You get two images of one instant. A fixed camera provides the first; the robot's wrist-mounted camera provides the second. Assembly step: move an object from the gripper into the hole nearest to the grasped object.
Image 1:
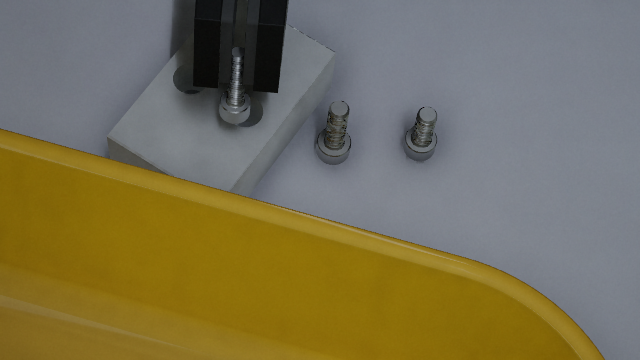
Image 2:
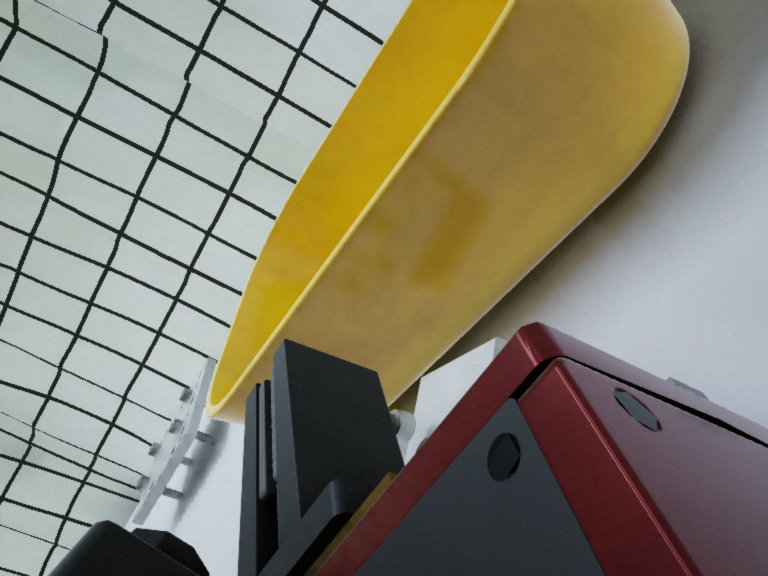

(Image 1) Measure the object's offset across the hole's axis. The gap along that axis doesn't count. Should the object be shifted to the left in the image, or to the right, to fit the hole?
It should be shifted to the right.
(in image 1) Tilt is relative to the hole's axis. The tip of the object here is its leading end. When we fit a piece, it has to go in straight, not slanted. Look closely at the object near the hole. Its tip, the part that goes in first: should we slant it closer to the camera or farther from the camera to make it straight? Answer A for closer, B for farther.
B
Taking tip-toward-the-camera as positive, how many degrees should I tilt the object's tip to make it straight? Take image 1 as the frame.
-9 degrees
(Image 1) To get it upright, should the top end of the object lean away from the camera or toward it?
toward
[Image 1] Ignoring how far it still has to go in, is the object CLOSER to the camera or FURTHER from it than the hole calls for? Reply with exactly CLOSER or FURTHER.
CLOSER
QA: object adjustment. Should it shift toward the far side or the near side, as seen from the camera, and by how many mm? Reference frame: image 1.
Far side, 4.3 mm
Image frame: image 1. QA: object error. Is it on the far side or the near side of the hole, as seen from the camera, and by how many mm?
Near side, 4.3 mm
